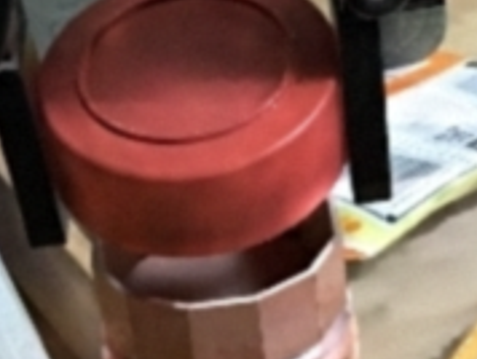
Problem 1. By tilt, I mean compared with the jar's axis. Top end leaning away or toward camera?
toward

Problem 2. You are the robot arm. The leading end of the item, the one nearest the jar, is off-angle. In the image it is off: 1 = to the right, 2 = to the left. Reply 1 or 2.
1
